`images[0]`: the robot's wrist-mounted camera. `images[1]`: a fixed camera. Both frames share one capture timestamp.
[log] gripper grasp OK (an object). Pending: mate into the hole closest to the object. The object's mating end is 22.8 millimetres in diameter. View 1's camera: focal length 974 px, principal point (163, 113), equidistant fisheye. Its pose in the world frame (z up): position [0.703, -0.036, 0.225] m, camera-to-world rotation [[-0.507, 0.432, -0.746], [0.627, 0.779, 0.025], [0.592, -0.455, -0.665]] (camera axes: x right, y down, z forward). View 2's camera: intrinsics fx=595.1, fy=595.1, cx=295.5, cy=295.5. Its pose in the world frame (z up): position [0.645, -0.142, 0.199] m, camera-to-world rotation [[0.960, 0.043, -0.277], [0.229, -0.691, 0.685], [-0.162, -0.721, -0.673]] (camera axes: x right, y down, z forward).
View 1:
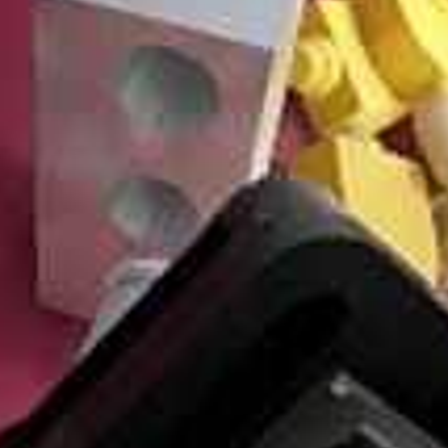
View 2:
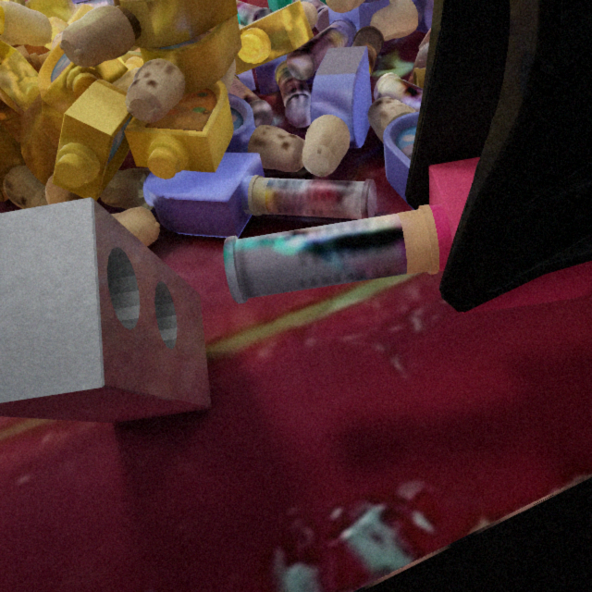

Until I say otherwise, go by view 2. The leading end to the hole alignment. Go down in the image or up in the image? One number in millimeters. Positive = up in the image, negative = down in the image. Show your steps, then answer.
Leading end at (231, 270), hole at (166, 315)
Gap along the axis ≈ 25.6 mm
Pushed straight in, it lands at (158, 282)
Its miss has a component of 33.4 px up in the image
Scale that way ≈ 2.88 px/mm
Offset = 33.4 / 2.88 = 11.6 mm
=> -11.6
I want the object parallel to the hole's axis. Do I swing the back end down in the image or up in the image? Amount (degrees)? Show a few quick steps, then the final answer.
Leading end at (231, 270)
50 mm back along its center line: (376, 247)
If it were straight, that would be at (376, 246)
The difference has a component of 1.0 px down in the image
At about 2.99 px/mm, that's 1.0 / 2.99 = 0.3 mm
Its back end leans asin(0.3 / 50) = 0° that way
=> 0 deg
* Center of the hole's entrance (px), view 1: (152, 212)
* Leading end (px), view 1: (162, 292)
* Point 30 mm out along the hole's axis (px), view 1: (108, 309)
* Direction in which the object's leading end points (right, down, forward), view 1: [0.31, -0.63, 0.71]
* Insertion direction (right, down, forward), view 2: [-0.99, 0.16, 0.07]
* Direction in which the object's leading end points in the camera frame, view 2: [-0.99, 0.15, 0.08]
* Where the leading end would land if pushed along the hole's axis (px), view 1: (196, 207)
